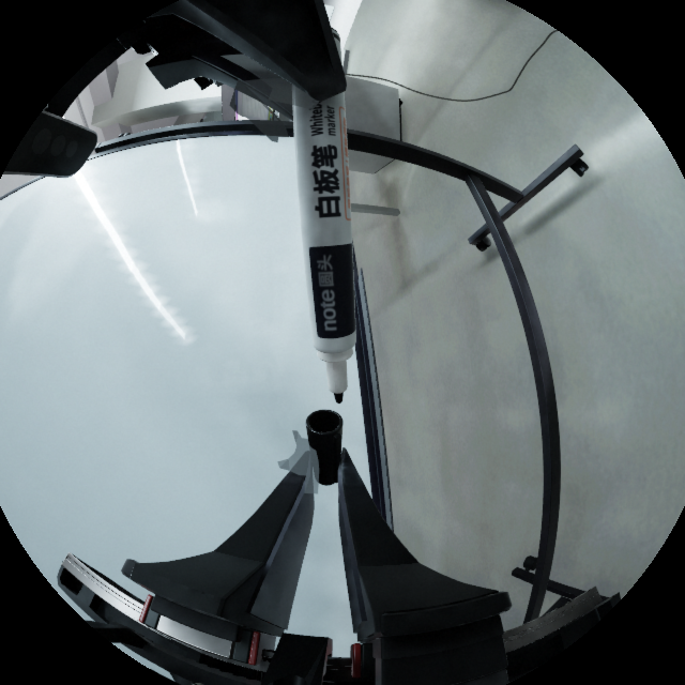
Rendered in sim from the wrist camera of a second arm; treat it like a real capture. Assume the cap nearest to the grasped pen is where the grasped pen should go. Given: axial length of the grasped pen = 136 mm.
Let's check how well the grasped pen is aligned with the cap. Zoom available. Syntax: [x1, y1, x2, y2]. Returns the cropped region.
[270, 320, 390, 440]
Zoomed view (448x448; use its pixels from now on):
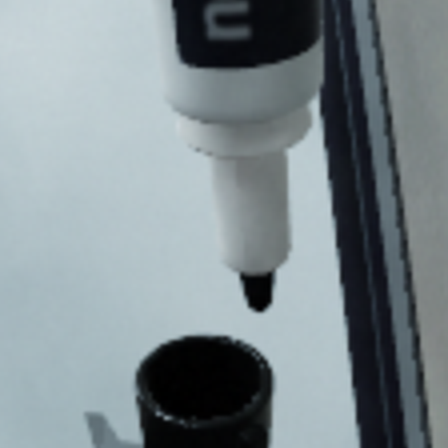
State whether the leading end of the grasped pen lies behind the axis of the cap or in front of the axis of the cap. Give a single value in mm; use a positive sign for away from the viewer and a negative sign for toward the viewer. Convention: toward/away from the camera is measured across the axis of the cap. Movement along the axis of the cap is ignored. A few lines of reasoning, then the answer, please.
Leading end at (260, 310), cap at (203, 377)
Gap along the axis ≈ 2.8 mm
Pushed straight in, it lands at (259, 330)
Its miss has a component of 46.7 px away from the viewer
Scale that way ≈ 6.25 px/mm
Offset = 46.7 / 6.25 = 7.5 mm
So: 7.5
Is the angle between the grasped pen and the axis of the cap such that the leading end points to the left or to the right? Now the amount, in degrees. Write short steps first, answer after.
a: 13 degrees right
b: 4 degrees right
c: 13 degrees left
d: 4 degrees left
Leading end at (260, 310)
30 mm back along its center line: (240, 53)
If it were straight, that would be at (263, 50)
The difference has a component of 23.8 px to the left
At about 11.02 px/mm, that's 23.8 / 11.02 = 2.2 mm
Its back end leans asin(2.2 / 30) = 4° that way, so its leading end points to the right
So: b
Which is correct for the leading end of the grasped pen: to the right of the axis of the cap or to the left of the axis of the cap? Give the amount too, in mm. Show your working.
Leading end at (260, 310), cap at (203, 377)
Gap along the axis ≈ 2.8 mm
Pushed straight in, it lands at (259, 330)
Its miss has a component of 56.4 px to the right
Scale that way ≈ 9.56 px/mm
Offset = 56.4 / 9.56 = 5.9 mm
So: Right, 5.9 mm
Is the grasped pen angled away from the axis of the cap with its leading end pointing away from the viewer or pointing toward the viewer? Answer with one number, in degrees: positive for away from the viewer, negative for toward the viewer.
1
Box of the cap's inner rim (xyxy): [146, 340, 261, 417]
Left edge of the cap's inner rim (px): (146, 377)
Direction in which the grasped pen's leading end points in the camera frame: [0.05, 0.89, 0.45]
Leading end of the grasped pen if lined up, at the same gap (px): (203, 357)
